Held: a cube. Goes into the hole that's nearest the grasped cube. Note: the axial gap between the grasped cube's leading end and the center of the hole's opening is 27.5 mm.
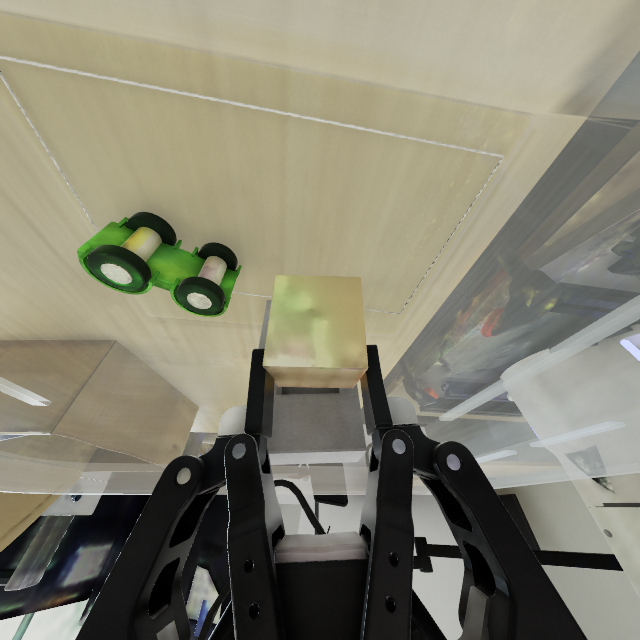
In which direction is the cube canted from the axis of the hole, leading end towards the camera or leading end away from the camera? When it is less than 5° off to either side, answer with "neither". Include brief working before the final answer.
If it were straight, the cube would be seen about 33° from end-on
It's seen about 20° from end-on
Its tail end leans 33 - 20 = 13° towards the camera, so its leading end points away from the camera
Answer: Away
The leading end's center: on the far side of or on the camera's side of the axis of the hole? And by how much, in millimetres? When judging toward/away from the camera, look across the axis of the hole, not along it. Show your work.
Leading end at [316, 348], hole at [309, 361]
Gap along the axis ≈ 27.5 mm
Pushed straight in, it lands at [316, 368]
Its miss has a component of 7.3 px towards the camera
Scale that way ≈ 1.14 px/mm
Offset = 7.3 / 1.14 = 6.4 mm
Answer: Camera's side, 6.4 mm
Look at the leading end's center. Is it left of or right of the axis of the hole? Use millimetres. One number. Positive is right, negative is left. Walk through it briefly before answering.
Leading end at [316, 348], hole at [309, 361]
Gap along the axis ≈ 27.5 mm
Pushed straight in, it lands at [316, 368]
Its miss has a component of 6.7 px right
Scale that way ≈ 1.28 px/mm
Offset = 6.7 / 1.28 = 5.2 mm
Answer: 5.2
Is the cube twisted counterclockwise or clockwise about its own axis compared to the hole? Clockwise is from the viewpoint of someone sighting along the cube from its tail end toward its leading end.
Clockwise
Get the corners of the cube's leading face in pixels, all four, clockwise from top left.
[285, 314], [350, 316], [353, 388], [277, 386]
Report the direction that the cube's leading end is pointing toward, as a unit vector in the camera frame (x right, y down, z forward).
[-0.01, 0.46, 0.89]
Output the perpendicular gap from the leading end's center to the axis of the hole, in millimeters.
8.3 mm
